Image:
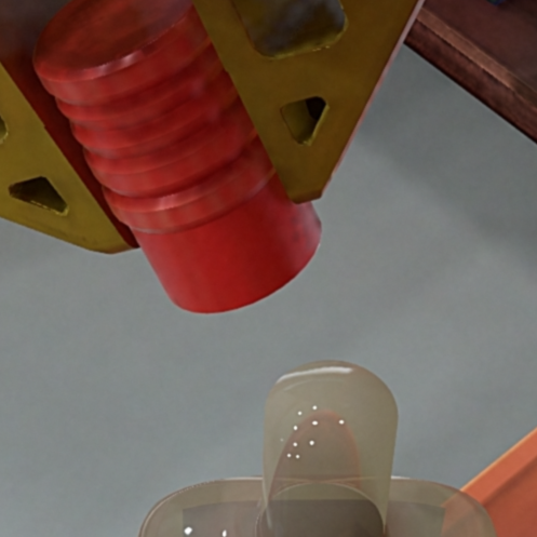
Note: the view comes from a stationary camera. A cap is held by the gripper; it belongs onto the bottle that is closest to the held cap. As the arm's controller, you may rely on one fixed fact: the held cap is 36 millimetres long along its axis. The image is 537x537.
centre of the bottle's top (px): [331, 413]
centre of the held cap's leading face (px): [245, 259]
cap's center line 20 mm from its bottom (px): [178, 130]
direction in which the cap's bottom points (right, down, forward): [0.38, 0.73, 0.57]
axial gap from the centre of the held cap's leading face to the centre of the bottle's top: 38 mm
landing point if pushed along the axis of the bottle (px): [241, 433]
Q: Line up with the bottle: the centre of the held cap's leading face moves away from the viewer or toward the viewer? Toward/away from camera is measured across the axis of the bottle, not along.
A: away
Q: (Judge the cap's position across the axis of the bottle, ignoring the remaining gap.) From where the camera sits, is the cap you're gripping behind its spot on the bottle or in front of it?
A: In front
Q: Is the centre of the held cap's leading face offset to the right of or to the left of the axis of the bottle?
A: left
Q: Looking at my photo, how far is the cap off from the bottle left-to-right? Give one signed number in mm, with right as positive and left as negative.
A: -12 mm
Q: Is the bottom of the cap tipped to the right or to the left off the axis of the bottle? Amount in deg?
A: 24.5 degrees right
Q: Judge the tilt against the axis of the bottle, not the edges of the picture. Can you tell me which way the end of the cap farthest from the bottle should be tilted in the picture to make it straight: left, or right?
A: Right
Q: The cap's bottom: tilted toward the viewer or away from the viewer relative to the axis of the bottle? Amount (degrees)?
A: 14.8 degrees toward
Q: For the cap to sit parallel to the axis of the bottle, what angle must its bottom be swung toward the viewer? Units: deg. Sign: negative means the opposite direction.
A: -14.8
